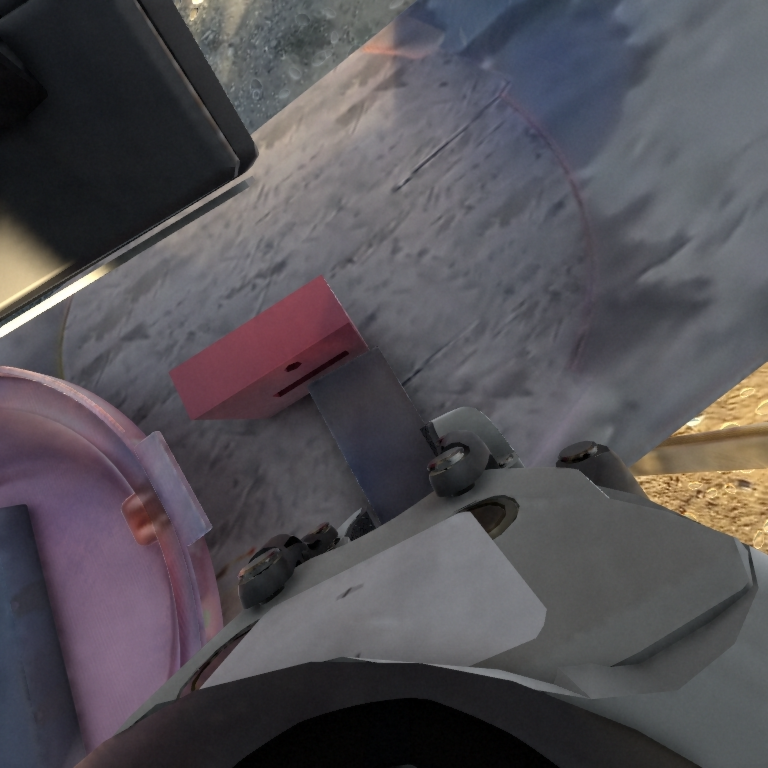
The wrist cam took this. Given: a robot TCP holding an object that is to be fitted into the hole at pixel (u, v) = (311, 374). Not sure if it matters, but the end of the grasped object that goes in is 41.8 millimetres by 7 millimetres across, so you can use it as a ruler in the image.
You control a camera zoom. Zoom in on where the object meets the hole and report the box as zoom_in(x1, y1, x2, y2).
zoom_in(240, 280, 500, 540)
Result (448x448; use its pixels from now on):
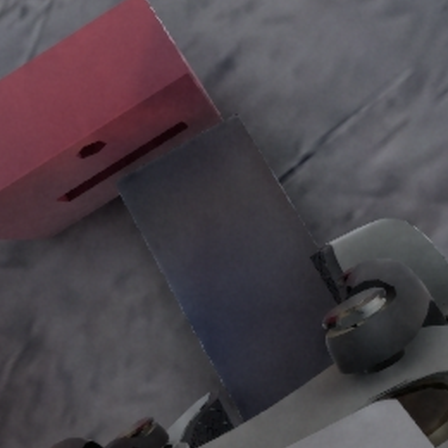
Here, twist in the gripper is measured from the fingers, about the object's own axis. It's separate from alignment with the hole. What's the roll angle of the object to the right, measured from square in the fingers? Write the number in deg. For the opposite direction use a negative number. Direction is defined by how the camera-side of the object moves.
3
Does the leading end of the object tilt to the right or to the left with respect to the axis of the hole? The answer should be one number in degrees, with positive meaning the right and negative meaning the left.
1
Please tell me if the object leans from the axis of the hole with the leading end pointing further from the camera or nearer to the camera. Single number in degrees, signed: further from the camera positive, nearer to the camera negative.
-1
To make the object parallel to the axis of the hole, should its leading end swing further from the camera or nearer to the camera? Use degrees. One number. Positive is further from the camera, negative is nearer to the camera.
1
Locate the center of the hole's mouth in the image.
(123, 162)
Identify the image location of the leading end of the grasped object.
(176, 147)
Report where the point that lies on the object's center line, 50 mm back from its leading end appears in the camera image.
(260, 296)
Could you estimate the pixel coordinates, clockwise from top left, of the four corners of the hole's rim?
(54, 200), (182, 120), (189, 126), (68, 202)
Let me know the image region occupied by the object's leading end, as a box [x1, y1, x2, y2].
[112, 109, 237, 183]
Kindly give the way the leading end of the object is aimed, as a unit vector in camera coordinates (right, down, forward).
[-0.50, -0.85, 0.14]
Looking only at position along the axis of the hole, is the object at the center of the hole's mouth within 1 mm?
No
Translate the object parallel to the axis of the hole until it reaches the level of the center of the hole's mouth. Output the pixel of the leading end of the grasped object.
(170, 138)
